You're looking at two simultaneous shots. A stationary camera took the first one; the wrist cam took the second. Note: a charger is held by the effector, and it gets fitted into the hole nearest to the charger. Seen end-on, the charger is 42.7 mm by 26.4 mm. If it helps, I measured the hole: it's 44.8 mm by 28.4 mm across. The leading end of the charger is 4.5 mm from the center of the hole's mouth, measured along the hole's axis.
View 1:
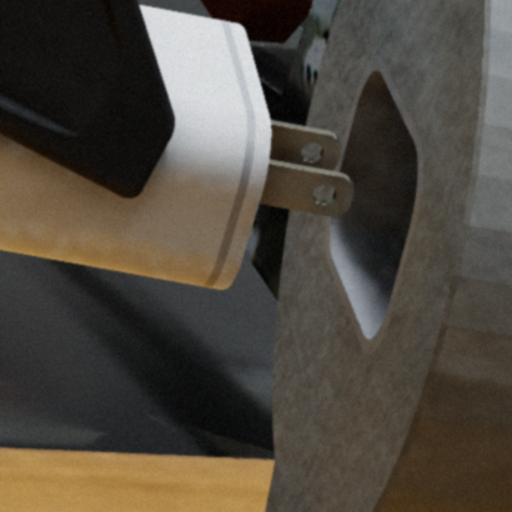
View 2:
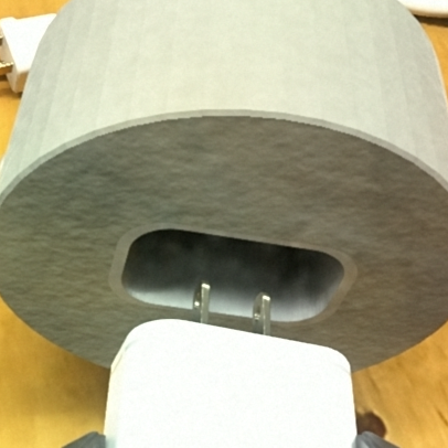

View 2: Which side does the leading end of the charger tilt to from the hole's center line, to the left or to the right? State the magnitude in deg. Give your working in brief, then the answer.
Leading end at (231, 290)
20 mm back along its center line: (230, 387)
If it were straight, that would be at (229, 388)
The difference has a component of 1.2 px to the right
At about 5.45 px/mm, that's 1.2 / 5.45 = 0.2 mm
Its back end leans asin(0.2 / 20) = 1° that way, so its leading end points to the left
Answer: left, 1°
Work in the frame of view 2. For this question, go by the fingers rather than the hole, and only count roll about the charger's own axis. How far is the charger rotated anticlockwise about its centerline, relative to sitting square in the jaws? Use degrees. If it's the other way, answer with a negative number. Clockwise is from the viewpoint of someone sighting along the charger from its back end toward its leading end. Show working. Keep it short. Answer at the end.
Across its leading end, its midline runs from (197, 283) to (264, 296)
Square in the fingers, that would run from (196, 289) to (266, 290)
So it's rolled about 19° clockwise
Answer: -19
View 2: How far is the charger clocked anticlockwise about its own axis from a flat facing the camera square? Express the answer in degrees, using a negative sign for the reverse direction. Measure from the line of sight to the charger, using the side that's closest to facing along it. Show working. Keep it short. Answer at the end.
Across its leading end, its midline runs from (197, 283) to (264, 296)
Square to the camera, that would run from (196, 290) to (266, 290)
So it's rolled about 19° clockwise
Answer: -19
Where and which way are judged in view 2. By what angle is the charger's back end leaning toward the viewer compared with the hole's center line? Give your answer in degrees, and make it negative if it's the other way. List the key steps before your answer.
Leading end at (231, 290)
20 mm back along its center line: (230, 387)
If it were straight, that would be at (229, 388)
The difference has a component of 0.4 px toward the viewer
At about 2.51 px/mm, that's 0.4 / 2.51 = 0.2 mm
Its back end leans asin(0.2 / 20) = 1° that way, so its leading end points away from the viewer
Answer: 1
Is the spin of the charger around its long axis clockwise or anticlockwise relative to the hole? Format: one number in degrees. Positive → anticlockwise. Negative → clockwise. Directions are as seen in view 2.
-6
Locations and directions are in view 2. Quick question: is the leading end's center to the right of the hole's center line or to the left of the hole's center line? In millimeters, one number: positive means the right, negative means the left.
0.0
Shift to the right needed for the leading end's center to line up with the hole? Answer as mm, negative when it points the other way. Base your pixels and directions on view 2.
0.0
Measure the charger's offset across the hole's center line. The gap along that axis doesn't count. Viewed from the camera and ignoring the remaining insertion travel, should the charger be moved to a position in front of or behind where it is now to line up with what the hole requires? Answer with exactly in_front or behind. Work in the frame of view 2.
behind
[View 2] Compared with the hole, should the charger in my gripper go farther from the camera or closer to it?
It should go farther from the camera.
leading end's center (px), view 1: (345, 176)
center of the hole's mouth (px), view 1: (372, 202)
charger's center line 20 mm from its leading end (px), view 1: (206, 150)
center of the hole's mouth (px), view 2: (231, 278)
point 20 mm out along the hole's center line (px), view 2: (229, 371)
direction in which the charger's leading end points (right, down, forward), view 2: [0.00, -0.66, 0.75]
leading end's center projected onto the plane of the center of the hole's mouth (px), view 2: (231, 270)
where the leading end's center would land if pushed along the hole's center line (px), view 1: (376, 181)
